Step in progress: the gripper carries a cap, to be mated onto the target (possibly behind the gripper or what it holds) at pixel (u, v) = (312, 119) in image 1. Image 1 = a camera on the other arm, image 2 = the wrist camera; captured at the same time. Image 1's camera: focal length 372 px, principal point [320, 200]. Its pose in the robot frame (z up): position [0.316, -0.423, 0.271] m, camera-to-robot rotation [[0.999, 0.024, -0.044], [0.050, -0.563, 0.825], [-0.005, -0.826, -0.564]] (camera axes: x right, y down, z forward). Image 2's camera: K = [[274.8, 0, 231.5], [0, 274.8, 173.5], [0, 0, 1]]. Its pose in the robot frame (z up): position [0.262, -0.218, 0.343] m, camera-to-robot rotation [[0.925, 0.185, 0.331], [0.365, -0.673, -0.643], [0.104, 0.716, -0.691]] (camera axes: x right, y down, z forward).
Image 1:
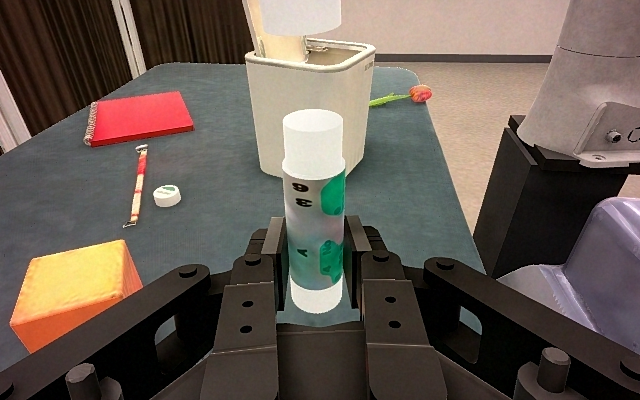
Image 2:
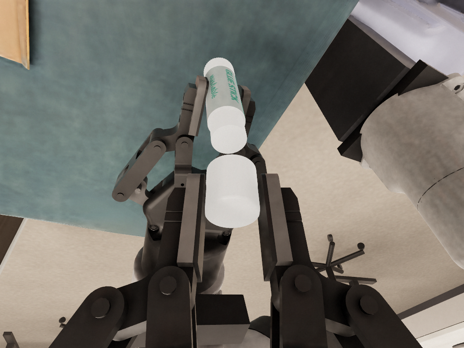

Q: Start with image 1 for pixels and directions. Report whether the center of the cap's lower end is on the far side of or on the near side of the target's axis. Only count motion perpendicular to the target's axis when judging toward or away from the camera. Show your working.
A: Image 1: leading end at [302, 25], target at [312, 119]
Image 2: leading end at [231, 172], target at [229, 140]
Let g be the gap along the axis, d the offset away from image 1's camera, and s the offset to the right in image 1
s ≈ -2.7 mm
In image 1 it looks 27.4 mm out along the axis: 0.93 g + 0.38 d = 27.4
In image 2 it looks 14.9 mm out along the axis: 0.63 g - 0.71 d + 0.3 s = 14.9
Solving: g = 28.3 mm, d = 2.9 mm
Answer: far side
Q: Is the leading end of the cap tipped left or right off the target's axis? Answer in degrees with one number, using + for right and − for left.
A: 4
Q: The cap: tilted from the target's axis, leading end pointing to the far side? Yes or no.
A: yes
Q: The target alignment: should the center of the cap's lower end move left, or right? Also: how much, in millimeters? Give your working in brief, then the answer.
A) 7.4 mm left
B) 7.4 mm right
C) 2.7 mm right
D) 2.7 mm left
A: Leading end at [302, 25], target at [312, 119]
Gap along the axis ≈ 28.3 mm
Pushed straight on, it lands at [304, 115]
Its miss has a component of 7.9 px left
Scale that way ≈ 2.95 px/mm
Offset = 7.9 / 2.95 = 2.7 mm
Answer: C
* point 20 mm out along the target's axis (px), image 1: [311, 57]
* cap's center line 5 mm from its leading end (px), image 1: [300, 7]
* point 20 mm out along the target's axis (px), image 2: [233, 165]
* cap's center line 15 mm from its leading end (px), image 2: [232, 197]
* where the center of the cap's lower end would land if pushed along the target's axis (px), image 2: [226, 135]
